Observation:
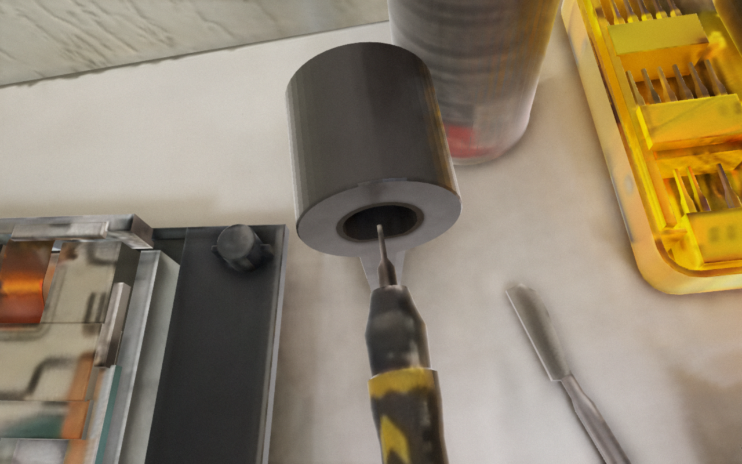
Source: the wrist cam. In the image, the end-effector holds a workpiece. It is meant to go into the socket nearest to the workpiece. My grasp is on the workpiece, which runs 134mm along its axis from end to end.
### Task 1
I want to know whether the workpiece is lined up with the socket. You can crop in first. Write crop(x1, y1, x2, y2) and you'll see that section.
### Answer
crop(180, 134, 510, 464)
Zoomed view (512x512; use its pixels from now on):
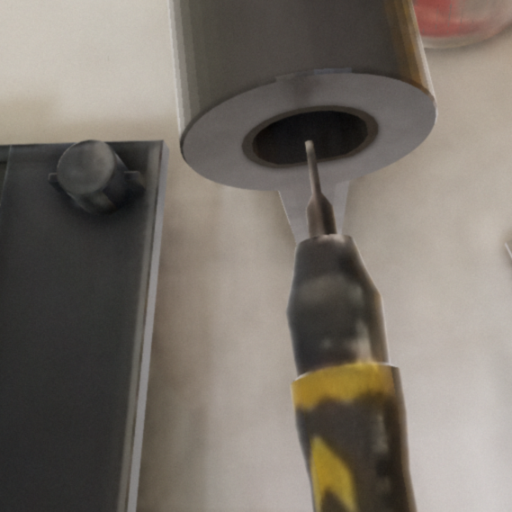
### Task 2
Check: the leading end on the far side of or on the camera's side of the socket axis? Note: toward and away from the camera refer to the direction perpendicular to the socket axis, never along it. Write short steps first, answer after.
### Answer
Leading end at (309, 142), socket at (310, 139)
Gap along the axis ≈ 1.5 mm
Pushed straight in, it lands at (307, 133)
Its miss has a component of 6.5 px towards the camera
Scale that way ≈ 2.78 px/mm
Offset = 6.5 / 2.78 = 2.3 mm
=> Camera's side
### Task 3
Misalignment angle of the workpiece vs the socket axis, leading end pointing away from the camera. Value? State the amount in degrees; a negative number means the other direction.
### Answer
0
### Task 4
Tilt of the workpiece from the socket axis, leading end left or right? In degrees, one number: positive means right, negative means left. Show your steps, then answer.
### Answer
Leading end at (309, 142)
50 mm back along its center line: (361, 489)
If it were straight, that would be at (366, 488)
The difference has a component of 5.1 px left
At about 7.77 px/mm, that's 5.1 / 7.77 = 0.7 mm
Its back end leans asin(0.7 / 50) = 1° that way, so its leading end points right
=> +1
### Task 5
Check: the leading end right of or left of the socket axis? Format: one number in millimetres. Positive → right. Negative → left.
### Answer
-0.2
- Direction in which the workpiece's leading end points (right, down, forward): [-0.13, -0.90, 0.42]
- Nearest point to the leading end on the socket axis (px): (311, 148)
